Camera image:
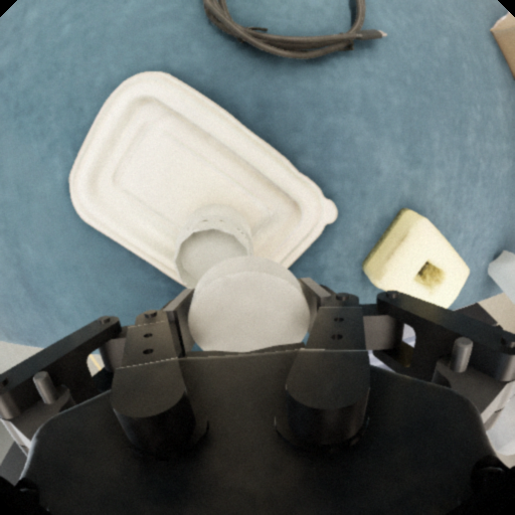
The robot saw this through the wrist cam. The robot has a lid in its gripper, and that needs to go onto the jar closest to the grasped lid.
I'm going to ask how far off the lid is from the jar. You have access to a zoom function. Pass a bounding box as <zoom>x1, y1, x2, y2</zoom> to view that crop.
<zoom>120, 160, 350, 390</zoom>
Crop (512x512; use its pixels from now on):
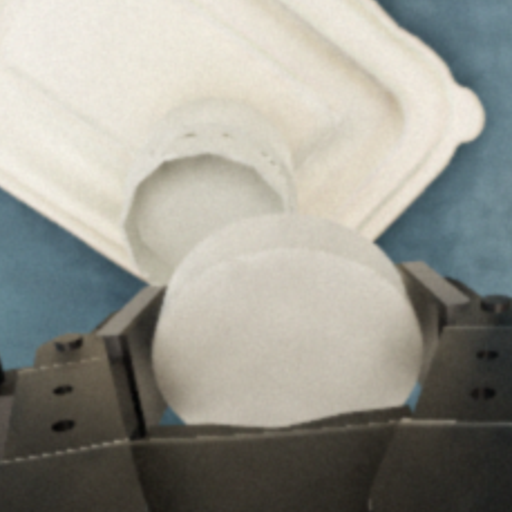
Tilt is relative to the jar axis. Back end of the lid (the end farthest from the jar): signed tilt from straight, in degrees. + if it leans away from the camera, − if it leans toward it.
-2.3°
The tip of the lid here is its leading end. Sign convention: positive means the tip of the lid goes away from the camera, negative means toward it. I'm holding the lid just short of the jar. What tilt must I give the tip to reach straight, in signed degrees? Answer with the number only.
-2.3
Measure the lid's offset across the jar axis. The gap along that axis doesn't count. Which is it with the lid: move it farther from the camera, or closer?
Move it closer to the camera, 4 mm.
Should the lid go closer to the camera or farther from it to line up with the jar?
Closer
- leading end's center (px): (285, 323)
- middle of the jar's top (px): (205, 232)
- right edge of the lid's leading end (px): (404, 326)
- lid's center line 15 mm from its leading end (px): (288, 368)
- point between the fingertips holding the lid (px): (287, 318)
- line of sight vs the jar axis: 29.4 deg
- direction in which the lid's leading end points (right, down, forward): [-0.06, -0.42, 0.90]
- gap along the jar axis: 33 mm
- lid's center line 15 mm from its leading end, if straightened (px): (289, 371)
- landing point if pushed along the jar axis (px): (279, 247)
